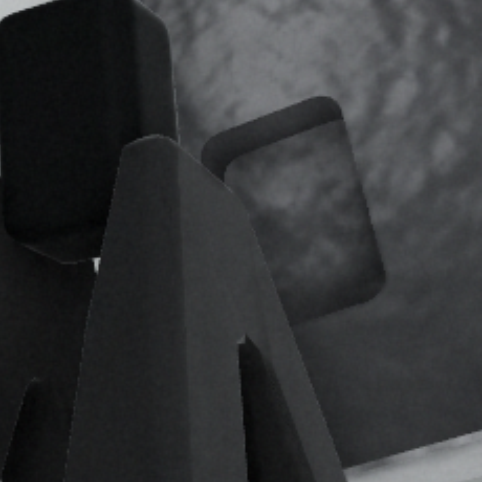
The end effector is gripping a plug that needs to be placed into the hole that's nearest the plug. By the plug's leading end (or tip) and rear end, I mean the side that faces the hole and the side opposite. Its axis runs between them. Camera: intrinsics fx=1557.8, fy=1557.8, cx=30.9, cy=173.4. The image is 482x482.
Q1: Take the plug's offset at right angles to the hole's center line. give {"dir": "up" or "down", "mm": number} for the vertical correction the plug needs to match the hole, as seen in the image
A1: {"dir": "up", "mm": 4.0}
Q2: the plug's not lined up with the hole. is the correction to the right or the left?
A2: to the right
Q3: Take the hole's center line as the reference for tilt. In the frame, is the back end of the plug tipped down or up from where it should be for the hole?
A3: down
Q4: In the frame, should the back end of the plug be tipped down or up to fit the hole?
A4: up
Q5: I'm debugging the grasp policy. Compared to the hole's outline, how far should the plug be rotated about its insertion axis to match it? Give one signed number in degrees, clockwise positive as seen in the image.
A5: -8°
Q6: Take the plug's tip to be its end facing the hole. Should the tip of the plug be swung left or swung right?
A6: It should be swung left.
